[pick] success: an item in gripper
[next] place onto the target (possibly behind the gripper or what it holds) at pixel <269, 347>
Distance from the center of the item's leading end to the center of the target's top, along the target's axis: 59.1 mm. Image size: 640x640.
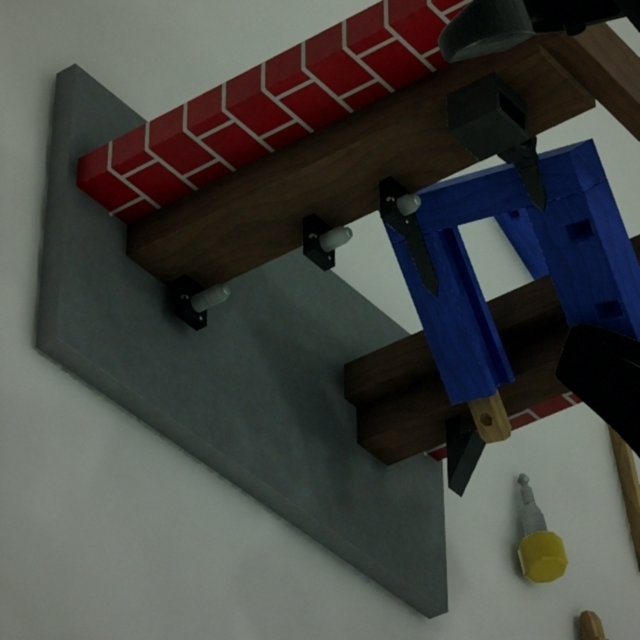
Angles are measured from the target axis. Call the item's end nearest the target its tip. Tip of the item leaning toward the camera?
No

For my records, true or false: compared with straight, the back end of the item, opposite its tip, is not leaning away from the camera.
True

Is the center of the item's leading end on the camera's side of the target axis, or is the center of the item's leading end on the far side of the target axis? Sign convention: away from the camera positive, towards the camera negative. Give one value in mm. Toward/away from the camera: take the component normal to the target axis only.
11.0

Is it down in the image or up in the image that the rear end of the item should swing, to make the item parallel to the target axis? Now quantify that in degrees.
Up, 7.9 degrees

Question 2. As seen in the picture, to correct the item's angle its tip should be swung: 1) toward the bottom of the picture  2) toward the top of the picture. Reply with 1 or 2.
1

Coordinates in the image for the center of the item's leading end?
(426, 298)

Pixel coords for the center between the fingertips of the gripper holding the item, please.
(590, 336)

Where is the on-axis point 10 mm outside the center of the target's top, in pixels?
(291, 337)

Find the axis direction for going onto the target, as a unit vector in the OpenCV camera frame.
[-0.80, 0.36, 0.48]

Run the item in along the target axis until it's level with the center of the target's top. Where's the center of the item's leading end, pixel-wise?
(291, 359)

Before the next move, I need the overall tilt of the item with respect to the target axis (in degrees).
13.8 degrees
